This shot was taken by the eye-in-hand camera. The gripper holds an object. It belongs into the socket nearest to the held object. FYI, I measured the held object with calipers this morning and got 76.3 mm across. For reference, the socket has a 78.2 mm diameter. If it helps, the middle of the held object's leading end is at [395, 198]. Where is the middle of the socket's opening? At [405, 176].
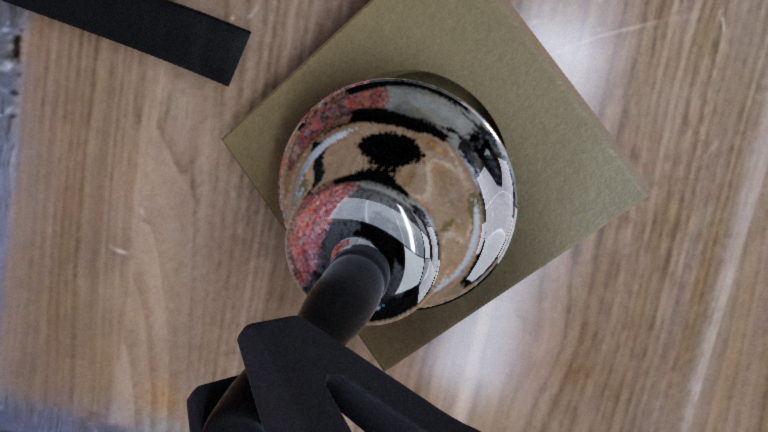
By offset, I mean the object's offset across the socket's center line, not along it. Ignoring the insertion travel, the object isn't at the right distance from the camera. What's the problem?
It's too close to the camera.
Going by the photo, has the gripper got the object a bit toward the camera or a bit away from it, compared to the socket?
A bit toward the camera, 9.6 mm.
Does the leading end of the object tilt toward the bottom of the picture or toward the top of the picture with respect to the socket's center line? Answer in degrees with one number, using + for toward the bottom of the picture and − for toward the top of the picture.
-13.0
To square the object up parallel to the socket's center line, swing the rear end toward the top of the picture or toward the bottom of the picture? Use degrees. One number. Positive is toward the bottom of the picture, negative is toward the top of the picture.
-13.0
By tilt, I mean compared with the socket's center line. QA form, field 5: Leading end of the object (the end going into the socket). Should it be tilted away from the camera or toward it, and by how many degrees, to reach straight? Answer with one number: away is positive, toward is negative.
-3.9°
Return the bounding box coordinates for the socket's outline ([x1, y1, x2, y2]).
[311, 70, 509, 278]
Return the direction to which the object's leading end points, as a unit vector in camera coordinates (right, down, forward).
[0.21, -0.34, 0.92]
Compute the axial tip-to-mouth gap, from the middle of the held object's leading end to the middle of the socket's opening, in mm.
43.0
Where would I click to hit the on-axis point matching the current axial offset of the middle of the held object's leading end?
[362, 189]
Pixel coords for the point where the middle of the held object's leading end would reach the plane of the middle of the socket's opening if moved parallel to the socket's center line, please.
[434, 184]
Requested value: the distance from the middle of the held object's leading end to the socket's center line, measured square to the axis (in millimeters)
11.4
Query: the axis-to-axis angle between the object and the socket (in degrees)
13.6
